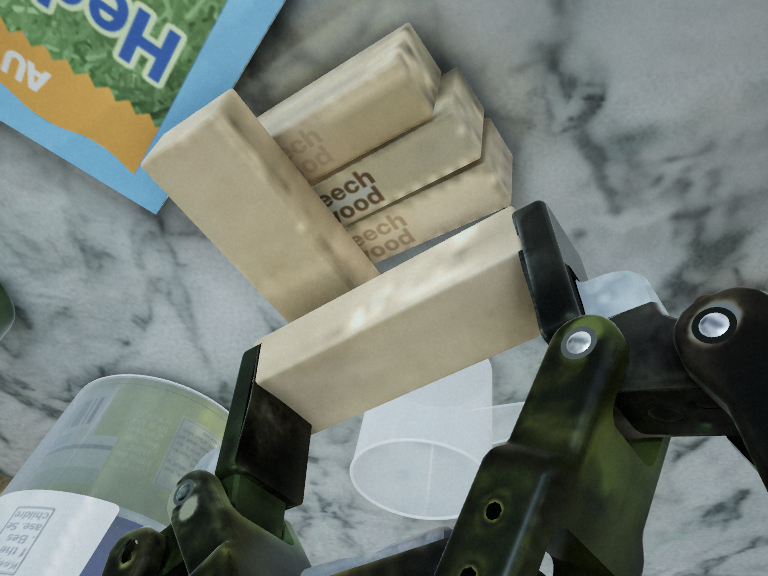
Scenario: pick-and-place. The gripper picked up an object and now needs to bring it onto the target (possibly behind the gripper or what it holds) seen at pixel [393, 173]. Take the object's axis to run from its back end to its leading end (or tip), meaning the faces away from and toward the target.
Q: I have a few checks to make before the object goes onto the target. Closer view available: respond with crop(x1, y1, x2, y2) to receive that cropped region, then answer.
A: crop(170, 70, 590, 490)
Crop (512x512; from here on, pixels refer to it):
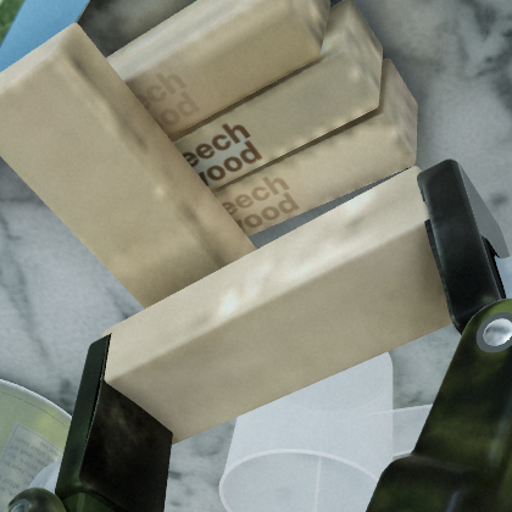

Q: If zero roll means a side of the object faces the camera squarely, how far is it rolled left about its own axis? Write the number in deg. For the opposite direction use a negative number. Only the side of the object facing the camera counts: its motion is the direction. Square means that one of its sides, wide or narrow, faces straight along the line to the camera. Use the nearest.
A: 34

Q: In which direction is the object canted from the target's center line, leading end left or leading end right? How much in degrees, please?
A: Left, 8°

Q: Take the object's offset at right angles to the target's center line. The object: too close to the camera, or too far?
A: Too far

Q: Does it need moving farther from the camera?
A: No.

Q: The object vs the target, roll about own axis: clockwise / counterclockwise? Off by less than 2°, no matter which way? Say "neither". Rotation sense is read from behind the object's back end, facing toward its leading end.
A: neither

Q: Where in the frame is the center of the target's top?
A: (272, 126)

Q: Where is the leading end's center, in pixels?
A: (280, 292)

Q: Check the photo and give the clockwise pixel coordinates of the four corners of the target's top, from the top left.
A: (172, 142), (342, 48), (381, 109), (214, 192)

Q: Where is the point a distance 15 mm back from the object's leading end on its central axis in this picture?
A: (281, 348)

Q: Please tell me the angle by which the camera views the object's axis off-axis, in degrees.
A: 45°

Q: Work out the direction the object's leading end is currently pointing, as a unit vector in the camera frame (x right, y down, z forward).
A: [0.01, -0.69, 0.73]

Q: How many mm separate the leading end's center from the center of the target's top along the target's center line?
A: 23.5 mm

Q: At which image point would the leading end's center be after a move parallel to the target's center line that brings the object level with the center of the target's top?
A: (293, 219)

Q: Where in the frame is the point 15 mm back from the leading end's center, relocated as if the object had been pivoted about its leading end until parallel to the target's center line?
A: (269, 347)
